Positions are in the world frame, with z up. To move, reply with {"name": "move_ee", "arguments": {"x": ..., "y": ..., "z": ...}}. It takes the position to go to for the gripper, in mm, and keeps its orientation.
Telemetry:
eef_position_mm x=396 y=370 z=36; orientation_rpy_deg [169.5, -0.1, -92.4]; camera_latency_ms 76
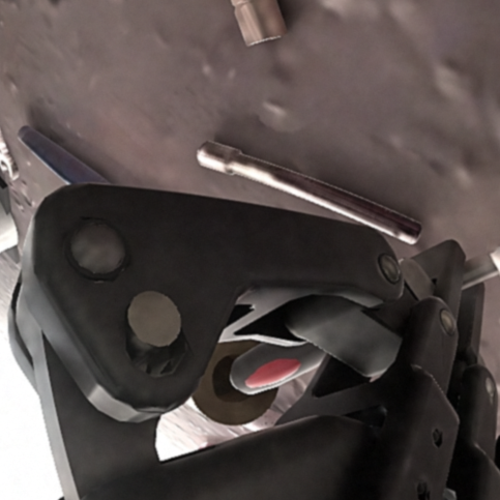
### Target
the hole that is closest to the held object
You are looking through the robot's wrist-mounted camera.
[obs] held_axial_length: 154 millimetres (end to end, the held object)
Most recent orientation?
[169.5, -0.1, -92.4]

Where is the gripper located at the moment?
x=396 y=370 z=36
